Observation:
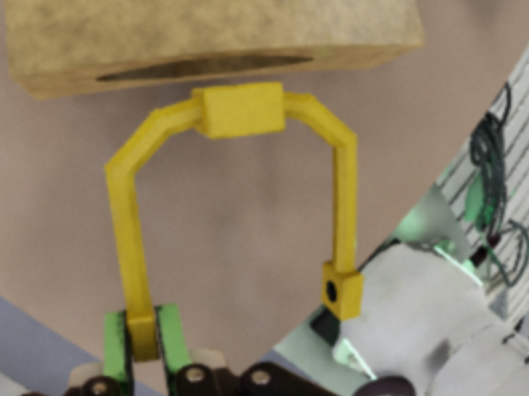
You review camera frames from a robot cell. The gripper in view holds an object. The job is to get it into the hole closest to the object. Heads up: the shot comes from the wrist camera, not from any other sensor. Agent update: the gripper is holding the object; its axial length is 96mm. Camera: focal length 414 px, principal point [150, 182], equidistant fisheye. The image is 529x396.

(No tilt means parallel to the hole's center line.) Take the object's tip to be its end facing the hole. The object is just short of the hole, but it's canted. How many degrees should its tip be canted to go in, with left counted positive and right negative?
+3°
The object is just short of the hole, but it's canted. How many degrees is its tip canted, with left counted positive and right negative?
-3°
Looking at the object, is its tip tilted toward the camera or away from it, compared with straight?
toward
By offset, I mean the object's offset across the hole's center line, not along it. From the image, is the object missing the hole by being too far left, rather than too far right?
No
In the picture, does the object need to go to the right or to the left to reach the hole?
It needs to go to the left.
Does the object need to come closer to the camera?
No.
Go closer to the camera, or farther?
Farther.
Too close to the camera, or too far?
Too close.
